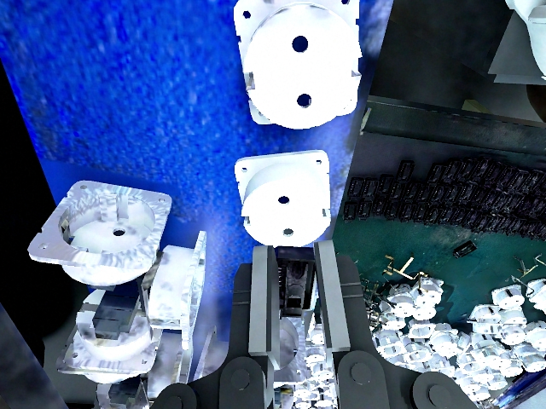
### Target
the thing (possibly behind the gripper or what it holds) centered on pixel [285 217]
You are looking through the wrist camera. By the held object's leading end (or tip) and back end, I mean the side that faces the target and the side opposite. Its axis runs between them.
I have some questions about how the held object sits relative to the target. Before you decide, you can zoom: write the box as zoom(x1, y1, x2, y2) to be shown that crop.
zoom(200, 150, 390, 340)
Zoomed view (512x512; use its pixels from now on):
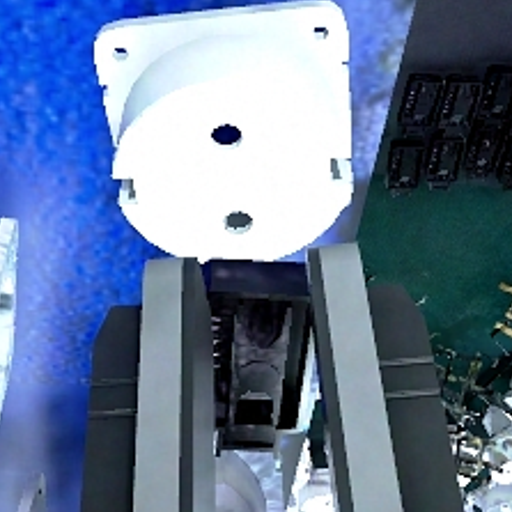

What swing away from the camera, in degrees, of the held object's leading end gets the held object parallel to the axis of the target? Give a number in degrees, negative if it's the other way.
-5

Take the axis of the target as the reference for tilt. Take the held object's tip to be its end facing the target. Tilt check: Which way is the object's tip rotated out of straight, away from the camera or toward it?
The tip is rotated 5° away from the camera.
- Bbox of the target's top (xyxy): [113, 82, 350, 267]
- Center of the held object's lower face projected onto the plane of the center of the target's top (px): (245, 231)

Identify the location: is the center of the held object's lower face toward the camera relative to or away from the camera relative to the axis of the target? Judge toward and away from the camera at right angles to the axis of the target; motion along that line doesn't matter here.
Away

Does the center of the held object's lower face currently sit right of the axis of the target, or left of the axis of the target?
Right

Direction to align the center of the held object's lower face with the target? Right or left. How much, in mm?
Left, 2 mm
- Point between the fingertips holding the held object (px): (258, 329)
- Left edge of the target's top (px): (112, 187)
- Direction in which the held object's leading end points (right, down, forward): [0.04, -0.54, 0.84]
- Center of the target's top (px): (232, 181)
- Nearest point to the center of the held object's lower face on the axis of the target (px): (236, 291)
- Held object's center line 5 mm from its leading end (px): (251, 366)
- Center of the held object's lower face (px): (251, 342)
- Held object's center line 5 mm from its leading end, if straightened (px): (252, 367)
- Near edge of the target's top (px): (227, 80)
